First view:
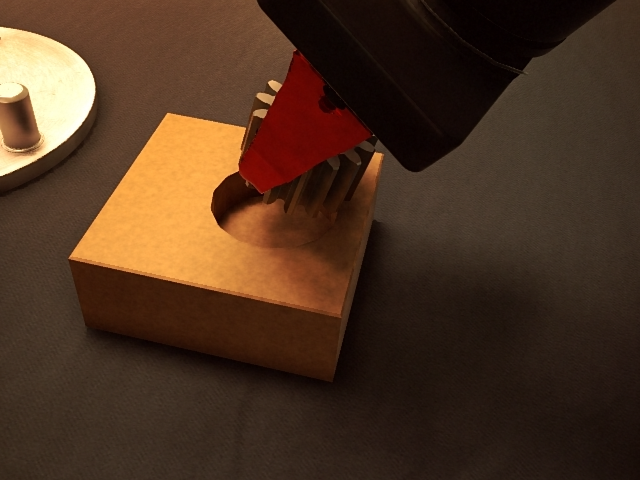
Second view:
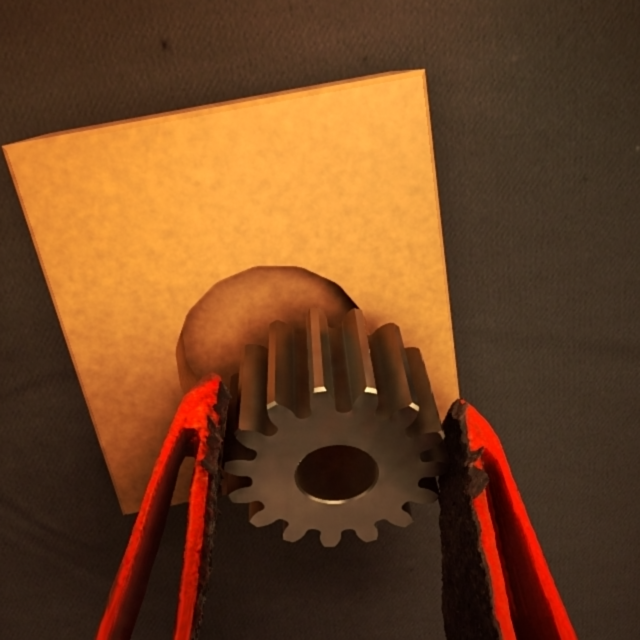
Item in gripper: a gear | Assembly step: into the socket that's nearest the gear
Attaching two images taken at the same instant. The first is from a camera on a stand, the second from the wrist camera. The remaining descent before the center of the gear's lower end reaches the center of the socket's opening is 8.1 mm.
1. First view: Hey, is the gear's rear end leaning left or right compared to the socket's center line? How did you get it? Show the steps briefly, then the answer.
Leading end at [297, 170]
10 mm back along its center line: [305, 150]
If it were straight, that would be at [299, 147]
The difference has a component of 6.3 px right
At about 2.95 px/mm, that's 6.3 / 2.95 = 2.1 mm
Its rear end leans asin(2.1 / 10) = 12° that way, so its leading end points left
Final answer: Right
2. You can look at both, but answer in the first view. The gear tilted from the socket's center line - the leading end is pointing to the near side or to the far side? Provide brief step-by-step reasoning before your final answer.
Leading end at [297, 170]
10 mm back along its center line: [305, 150]
If it were straight, that would be at [299, 147]
The difference has a component of 2.5 px to the near side
At about 1.78 px/mm, that's 2.5 / 1.78 = 1.4 mm
Its rear end leans asin(1.4 / 10) = 8° that way, so its leading end points to the far side
Final answer: Far side
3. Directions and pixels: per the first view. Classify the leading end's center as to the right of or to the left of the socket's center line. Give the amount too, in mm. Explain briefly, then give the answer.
Leading end at [297, 170], socket at [275, 203]
Gap along the axis ≈ 8.1 mm
Pushed straight in, it lands at [296, 187]
Its miss has a component of 20.9 px right
Scale that way ≈ 2.84 px/mm
Offset = 20.9 / 2.84 = 7.4 mm
Final answer: Right, 7.4 mm
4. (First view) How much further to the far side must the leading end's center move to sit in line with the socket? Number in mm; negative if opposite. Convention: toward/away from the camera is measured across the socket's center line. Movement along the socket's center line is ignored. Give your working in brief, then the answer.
The first view: leading end at [297, 170], socket at [275, 203]
The second view: leading end at [329, 387], socket at [275, 360]
Let g be the gap along the axis, d the offset away from the first view's camera, and s the offset to the right in the first view
s ≈ 7.4 mm
In the first view it looks 11.9 mm out along the axis: 0.75 g + 0.66 d - 0.01 s = 11.9
In the second view it looks 10.9 mm across the axis (right is positive): 0.95 d + 0.32 s = 10.9
Solving: g = 8.1 mm, d = 9.0 mm
Final answer: -9.0
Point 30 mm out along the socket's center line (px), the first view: [277, 132]
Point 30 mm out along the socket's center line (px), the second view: [281, 425]
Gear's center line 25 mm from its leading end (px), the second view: [336, 474]
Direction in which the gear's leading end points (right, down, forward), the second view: [-0.04, -0.56, 0.82]
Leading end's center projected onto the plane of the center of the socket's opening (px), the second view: [325, 372]
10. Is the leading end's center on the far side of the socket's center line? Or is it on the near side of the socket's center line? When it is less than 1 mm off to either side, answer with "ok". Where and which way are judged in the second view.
Far side
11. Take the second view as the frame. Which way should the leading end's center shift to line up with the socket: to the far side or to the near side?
Near side
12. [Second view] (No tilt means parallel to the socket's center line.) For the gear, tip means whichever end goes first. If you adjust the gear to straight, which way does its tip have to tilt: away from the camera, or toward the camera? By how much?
Away from the camera, 14 degrees
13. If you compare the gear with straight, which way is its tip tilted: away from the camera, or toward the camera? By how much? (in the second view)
Toward the camera, 14 degrees
